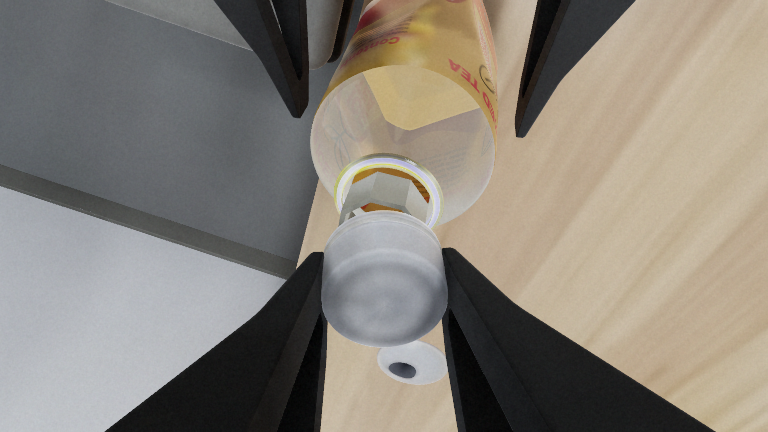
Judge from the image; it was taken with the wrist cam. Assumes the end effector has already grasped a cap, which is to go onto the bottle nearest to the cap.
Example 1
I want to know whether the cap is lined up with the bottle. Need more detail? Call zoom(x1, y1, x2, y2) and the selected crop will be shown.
zoom(320, 140, 520, 340)
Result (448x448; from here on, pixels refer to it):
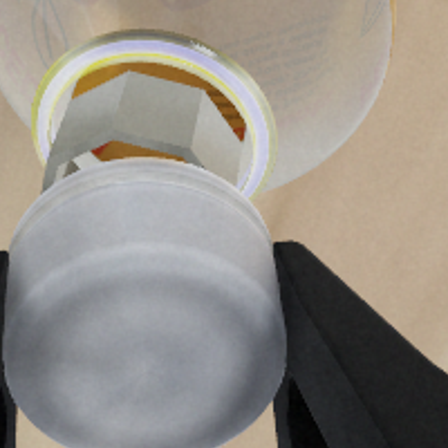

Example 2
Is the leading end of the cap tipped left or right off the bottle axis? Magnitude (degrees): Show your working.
Leading end at (140, 271)
10 mm back along its center line: (143, 330)
If it were straight, that would be at (125, 336)
The difference has a component of 16.2 px right
At about 9.64 px/mm, that's 16.2 / 9.64 = 1.7 mm
Its rear end leans asin(1.7 / 10) = 10° that way, so its leading end points left
=> 10° left

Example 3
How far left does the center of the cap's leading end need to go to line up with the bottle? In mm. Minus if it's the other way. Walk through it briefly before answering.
Leading end at (140, 271), bottle at (132, 212)
Gap along the axis ≈ 9.5 mm
Pushed straight on, it lands at (153, 217)
Its miss has a component of 21.6 px right
Scale that way ≈ 8.44 px/mm
Offset = 21.6 / 8.44 = 2.6 mm
=> +2.6

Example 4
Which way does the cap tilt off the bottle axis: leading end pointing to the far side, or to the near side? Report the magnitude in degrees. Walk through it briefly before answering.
Leading end at (140, 271)
10 mm back along its center line: (143, 330)
If it were straight, that would be at (125, 336)
The difference has a component of 8.8 px to the near side
At about 6.67 px/mm, that's 8.8 / 6.67 = 1.3 mm
Its rear end leans asin(1.3 / 10) = 7° that way, so its leading end points to the far side
=> 7° to the far side
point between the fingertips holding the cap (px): (141, 289)
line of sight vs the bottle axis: 41°
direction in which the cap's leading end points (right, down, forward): [-0.03, -0.53, 0.85]
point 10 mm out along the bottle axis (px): (117, 269)
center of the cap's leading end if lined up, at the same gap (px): (118, 266)
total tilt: 12°
